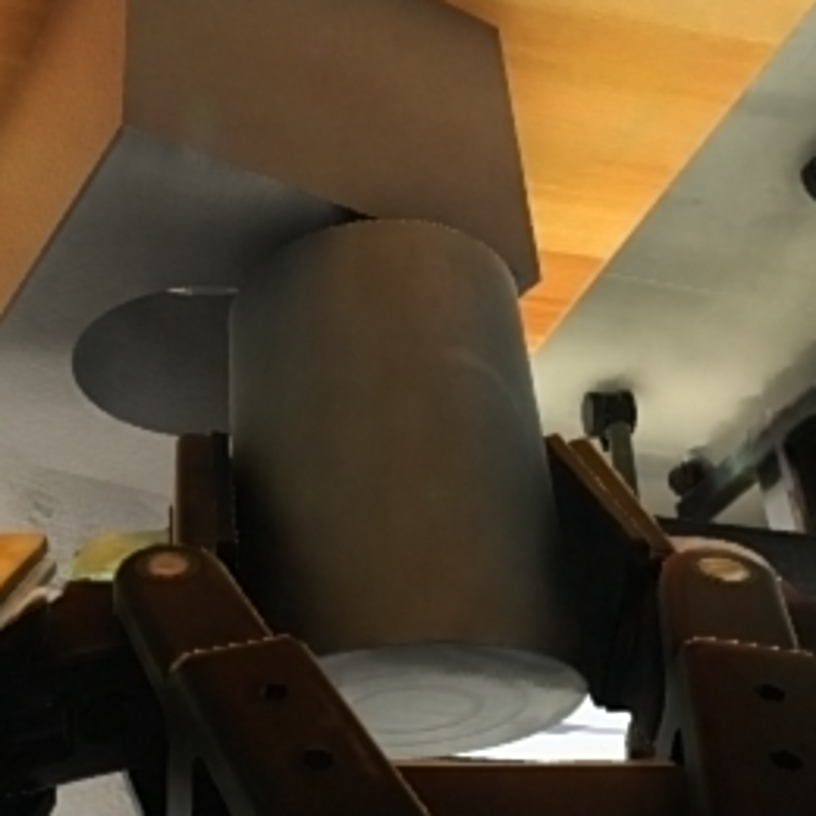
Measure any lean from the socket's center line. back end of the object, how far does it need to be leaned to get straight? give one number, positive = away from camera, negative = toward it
+2°
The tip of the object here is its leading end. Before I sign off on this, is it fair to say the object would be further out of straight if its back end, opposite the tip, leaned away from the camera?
No
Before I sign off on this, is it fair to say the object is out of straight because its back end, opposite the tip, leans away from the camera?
No
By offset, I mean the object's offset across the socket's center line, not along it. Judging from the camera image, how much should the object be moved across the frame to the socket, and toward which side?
26 mm toward the left
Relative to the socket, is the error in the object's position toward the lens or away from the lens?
Toward the lens
